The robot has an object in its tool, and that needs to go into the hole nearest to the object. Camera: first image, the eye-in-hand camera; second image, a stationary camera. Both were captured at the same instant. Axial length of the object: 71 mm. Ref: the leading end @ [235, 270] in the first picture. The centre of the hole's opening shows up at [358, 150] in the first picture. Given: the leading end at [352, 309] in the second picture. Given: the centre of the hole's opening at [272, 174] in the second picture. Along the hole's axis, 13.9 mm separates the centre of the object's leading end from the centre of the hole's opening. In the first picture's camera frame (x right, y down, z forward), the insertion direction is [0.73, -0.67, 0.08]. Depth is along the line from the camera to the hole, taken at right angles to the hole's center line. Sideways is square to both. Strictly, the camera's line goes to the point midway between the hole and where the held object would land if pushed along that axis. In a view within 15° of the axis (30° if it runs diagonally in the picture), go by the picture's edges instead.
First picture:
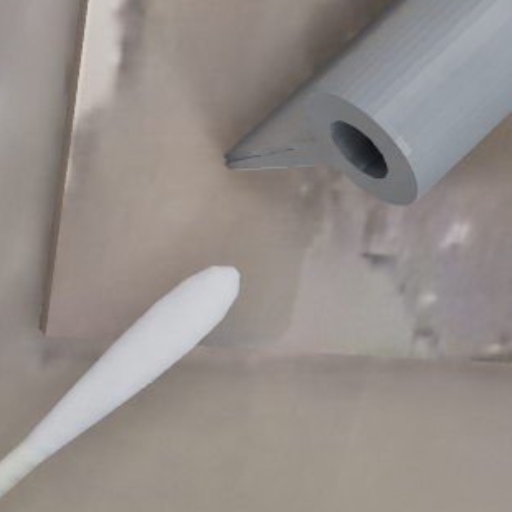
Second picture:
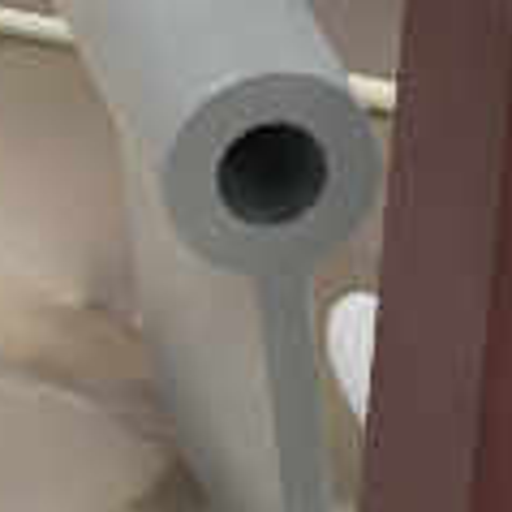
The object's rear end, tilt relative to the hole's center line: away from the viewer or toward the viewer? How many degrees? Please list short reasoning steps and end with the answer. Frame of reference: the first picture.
Leading end at [235, 270]
20 mm back along its center line: [55, 431]
If it were straight, that would be at [58, 436]
The difference has a component of 0.8 px away from the viewer
At about 0.97 px/mm, that's 0.8 / 0.97 = 0.8 mm
Its rear end leans asin(0.8 / 20) = 2° that way, so its leading end points toward the viewer
Final answer: away, 2 deg
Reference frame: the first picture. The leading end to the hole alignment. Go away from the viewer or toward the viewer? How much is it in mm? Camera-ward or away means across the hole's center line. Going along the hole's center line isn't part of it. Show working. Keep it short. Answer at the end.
The first picture: leading end at [235, 270], hole at [358, 150]
The second picture: leading end at [352, 309], hole at [272, 174]
Let g be the gap along the axis, d the offset away from the first picture's camera, and s the offset downward in the first picture
s ≈ 0.4 mm
In the first picture it looks 13.6 mm out along the axis: 0.92 g + 0.38 d = 13.6
In the second picture it looks 8.4 mm out along the axis: 0.47 g + 0.88 d + 0.05 s = 8.4
Solving: g = 13.9 mm, d = 2.1 mm
Final answer: toward, 2.1 mm
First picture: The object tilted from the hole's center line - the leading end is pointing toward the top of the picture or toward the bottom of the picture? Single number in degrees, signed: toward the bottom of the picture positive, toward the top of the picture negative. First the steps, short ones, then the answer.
Leading end at [235, 270]
20 mm back along its center line: [55, 431]
If it were straight, that would be at [58, 436]
The difference has a component of 5.8 px toward the top of the picture
At about 12.26 px/mm, that's 5.8 / 12.26 = 0.5 mm
Its rear end leans asin(0.5 / 20) = 1° that way, so its leading end points toward the bottom of the picture
Final answer: 1
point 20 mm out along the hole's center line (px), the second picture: [357, 328]
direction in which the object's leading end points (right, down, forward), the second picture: [-0.23, -0.50, 0.83]
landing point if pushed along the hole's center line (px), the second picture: [293, 202]
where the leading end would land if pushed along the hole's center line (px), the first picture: [354, 160]
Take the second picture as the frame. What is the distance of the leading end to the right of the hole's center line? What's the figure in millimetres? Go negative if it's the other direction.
0.3
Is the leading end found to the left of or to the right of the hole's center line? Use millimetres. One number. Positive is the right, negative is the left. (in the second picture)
0.3
